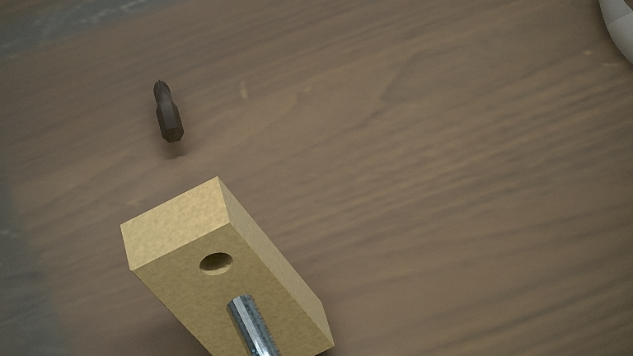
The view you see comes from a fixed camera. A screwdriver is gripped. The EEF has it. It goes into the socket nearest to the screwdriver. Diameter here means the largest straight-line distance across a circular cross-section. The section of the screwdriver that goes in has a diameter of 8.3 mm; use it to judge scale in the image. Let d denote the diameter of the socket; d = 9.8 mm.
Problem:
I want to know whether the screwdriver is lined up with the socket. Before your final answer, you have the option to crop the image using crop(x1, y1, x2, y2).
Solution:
crop(100, 166, 290, 356)
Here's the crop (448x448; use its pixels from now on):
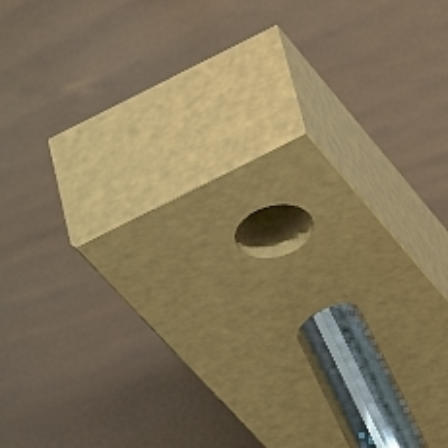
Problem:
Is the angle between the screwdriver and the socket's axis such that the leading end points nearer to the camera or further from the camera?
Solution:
Nearer
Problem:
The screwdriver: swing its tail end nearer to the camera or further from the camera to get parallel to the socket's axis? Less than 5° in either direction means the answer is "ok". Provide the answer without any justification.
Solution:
Nearer
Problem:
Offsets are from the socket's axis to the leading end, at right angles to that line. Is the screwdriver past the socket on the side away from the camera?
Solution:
No
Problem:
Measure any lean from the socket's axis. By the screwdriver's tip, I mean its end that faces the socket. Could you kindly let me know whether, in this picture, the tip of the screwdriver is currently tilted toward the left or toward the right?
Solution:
The tip is tilted toward the left.
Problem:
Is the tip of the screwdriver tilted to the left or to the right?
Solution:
The tip is tilted to the left.
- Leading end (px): (328, 323)
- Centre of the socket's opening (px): (274, 231)
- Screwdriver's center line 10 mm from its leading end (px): (361, 391)
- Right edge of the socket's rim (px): (313, 220)
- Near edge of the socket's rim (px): (267, 206)
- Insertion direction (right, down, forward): [-0.23, -0.72, 0.66]
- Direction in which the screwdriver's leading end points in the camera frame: [-0.41, -0.76, 0.50]
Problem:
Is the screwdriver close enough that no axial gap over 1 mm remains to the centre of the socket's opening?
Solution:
No
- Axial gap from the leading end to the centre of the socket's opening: 17.2 mm
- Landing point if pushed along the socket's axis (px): (299, 215)
